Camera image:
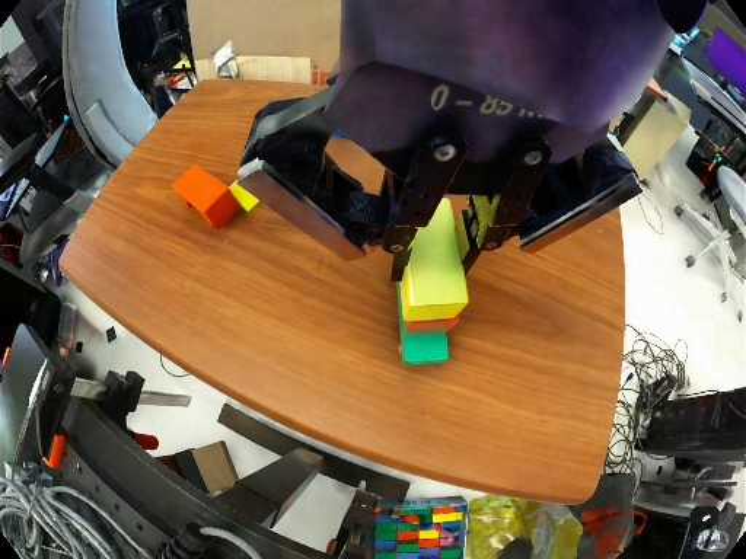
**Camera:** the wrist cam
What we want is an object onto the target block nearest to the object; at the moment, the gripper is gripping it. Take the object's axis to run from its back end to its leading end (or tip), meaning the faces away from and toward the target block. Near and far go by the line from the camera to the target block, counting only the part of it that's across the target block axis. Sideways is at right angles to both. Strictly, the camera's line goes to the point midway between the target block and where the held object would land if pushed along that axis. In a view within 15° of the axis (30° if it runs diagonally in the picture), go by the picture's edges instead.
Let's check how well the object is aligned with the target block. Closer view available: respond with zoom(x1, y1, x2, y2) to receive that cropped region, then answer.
zoom(350, 160, 550, 360)
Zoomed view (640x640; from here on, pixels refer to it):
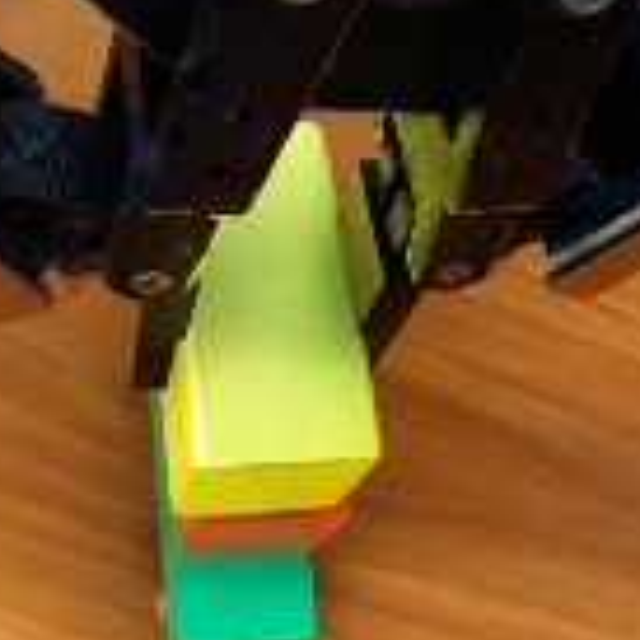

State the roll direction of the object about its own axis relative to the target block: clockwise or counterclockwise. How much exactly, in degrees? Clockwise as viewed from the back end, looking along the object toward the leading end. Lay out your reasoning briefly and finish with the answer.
Across its leading end, its midline runs from (157, 355) to (314, 349)
Matched to the target block, that would run from (157, 355) to (314, 349)
So it's rolled about 0°
Final answer: 0 degrees

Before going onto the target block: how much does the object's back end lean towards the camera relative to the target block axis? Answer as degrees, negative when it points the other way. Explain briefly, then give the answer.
If it were straight, the object would be seen about 26° from end-on
It's seen about 26° from end-on
Its back end leans 26 - 26 = 0°
Final answer: 0

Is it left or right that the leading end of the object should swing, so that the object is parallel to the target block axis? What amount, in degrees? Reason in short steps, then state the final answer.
Leading end at (236, 352)
20 mm back along its center line: (255, 302)
If it were straight, that would be at (254, 300)
The difference has a component of 1.0 px right
At about 6.13 px/mm, that's 1.0 / 6.13 = 0.2 mm
Its back end leans asin(0.2 / 20) = 1° that way, so its leading end points left
Final answer: right, 1 degree

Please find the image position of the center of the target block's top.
(259, 357)

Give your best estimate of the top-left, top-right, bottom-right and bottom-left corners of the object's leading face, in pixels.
(143, 212), (290, 209), (336, 508), (170, 519)

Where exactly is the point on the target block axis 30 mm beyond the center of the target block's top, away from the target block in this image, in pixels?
(291, 277)

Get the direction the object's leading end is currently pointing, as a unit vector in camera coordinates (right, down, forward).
[0.00, 0.38, 0.93]

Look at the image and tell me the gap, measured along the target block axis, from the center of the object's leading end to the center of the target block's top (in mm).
1.6 mm

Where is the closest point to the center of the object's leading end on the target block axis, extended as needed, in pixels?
(261, 353)

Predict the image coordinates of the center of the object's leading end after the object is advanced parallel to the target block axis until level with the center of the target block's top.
(235, 356)
